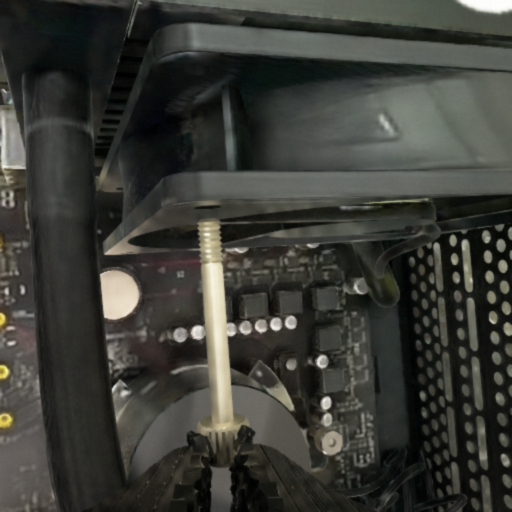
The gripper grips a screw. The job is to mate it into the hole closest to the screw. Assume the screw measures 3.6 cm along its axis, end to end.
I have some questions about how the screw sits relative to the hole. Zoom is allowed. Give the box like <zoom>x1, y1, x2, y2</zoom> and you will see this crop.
<zoom>70, 150, 340, 420</zoom>
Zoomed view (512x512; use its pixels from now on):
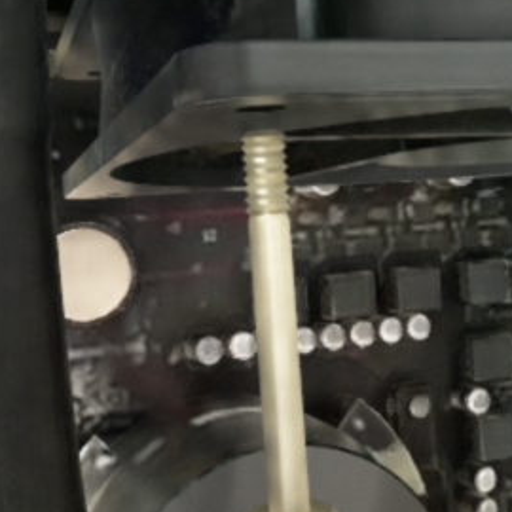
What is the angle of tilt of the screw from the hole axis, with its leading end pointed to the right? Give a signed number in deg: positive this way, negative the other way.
0
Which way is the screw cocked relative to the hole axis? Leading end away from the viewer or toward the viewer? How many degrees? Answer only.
3° toward
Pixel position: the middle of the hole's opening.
x=261, y=108
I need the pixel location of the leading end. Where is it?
x=262, y=130
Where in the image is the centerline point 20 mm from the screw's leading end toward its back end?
x=280, y=386
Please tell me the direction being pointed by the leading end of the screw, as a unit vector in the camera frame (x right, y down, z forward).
[-0.07, -1.00, -0.04]
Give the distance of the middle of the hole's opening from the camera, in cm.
8.6 cm
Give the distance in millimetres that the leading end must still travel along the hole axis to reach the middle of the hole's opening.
1.9 mm
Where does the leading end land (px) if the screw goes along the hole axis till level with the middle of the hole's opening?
x=260, y=105
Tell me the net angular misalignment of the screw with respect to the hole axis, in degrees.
3
